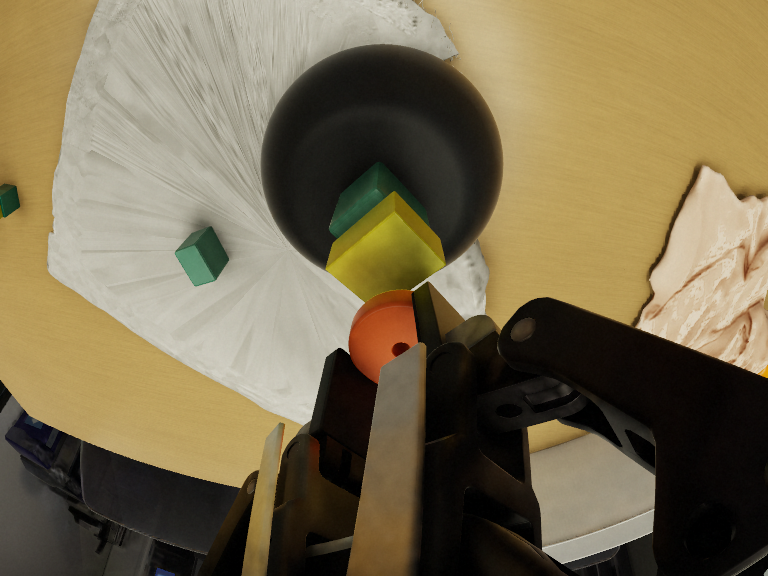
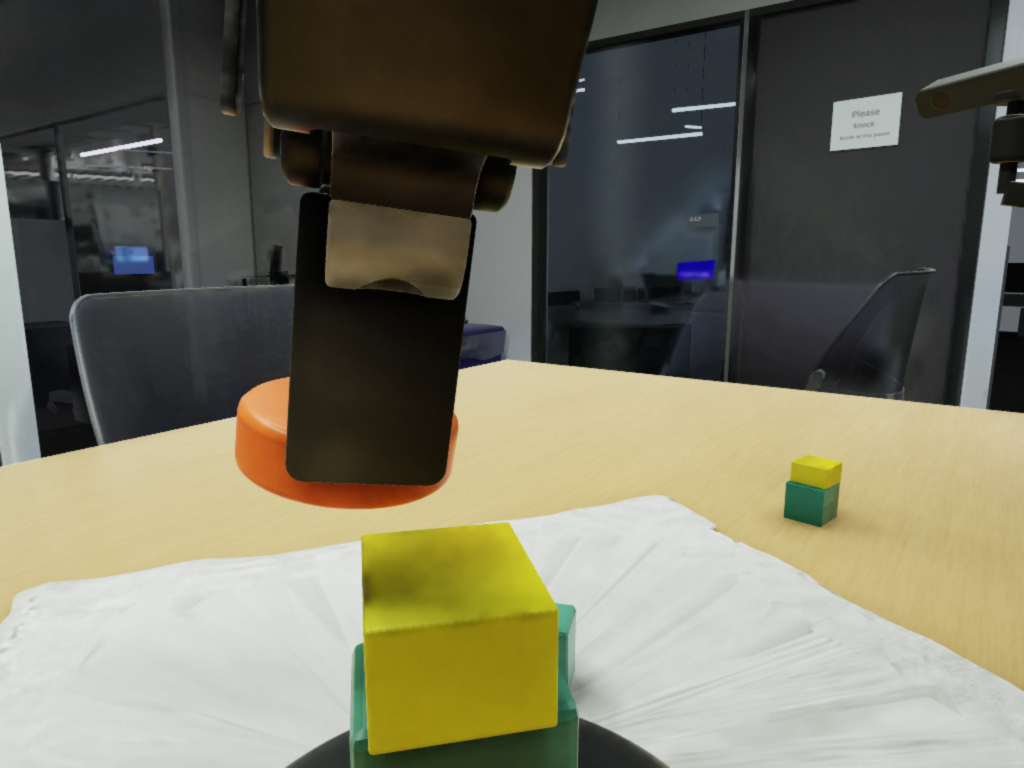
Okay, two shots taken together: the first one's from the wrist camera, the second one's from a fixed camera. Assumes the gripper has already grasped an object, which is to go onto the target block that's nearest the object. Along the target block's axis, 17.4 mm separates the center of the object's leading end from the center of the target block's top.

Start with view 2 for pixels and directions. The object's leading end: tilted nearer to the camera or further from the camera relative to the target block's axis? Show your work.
Leading end at (347, 463)
10 mm back along its center line: (352, 409)
If it were straight, that would be at (344, 407)
The difference has a component of 1.5 px nearer to the camera
At about 1.32 px/mm, that's 1.5 / 1.32 = 1.1 mm
Its rear end leans asin(1.1 / 10) = 6° that way, so its leading end points further from the camera
=> Further
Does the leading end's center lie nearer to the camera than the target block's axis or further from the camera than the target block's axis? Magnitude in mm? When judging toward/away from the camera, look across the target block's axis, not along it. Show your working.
View 2: leading end at (347, 463), target block at (448, 566)
View 1: leading end at (400, 332), target block at (385, 267)
Let g be the gap along the axis, d the offset away from view 2's camera, and s the offset to the right in view 2
s ≈ -16.6 mm
In view 2 it looks 17.8 mm out along the axis: 0.9 g + 0.43 d + 0.03 s = 17.8
In view 1 it looks 6.4 mm across the axis (right is positive): -0.75 d - 0.66 s = 6.4
Solving: g = 17.4 mm, d = 6.1 mm
=> Further, 6.1 mm
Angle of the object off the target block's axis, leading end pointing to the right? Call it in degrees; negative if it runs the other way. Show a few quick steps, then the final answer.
Leading end at (347, 463)
10 mm back along its center line: (352, 409)
If it were straight, that would be at (344, 407)
The difference has a component of 8.7 px to the right
At about 6.09 px/mm, that's 8.7 / 6.09 = 1.4 mm
Its rear end leans asin(1.4 / 10) = 8° that way, so its leading end points to the left
=> -8
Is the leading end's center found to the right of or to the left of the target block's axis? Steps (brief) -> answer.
Leading end at (347, 463), target block at (448, 566)
Gap along the axis ≈ 17.4 mm
Pushed straight on, it lands at (351, 558)
Its miss has a component of 96.8 px to the left
Scale that way ≈ 5.83 px/mm
Offset = 96.8 / 5.83 = 16.6 mm
=> Left
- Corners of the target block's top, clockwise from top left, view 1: (323, 269), (394, 210), (447, 265), (377, 314)
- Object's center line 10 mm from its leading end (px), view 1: (401, 348)
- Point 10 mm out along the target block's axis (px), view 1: (384, 282)
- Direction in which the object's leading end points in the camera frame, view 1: [0.03, -0.44, 0.90]
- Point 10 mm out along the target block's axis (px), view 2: (447, 511)
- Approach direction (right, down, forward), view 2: [0.00, 0.98, 0.18]
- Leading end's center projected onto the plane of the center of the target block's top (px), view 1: (400, 302)
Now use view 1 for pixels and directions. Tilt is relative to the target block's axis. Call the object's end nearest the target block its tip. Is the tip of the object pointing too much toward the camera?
No
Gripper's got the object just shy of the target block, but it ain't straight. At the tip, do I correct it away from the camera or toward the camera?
Toward
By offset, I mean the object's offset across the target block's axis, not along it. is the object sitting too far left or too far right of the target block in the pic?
too far right
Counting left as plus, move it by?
5.7 mm
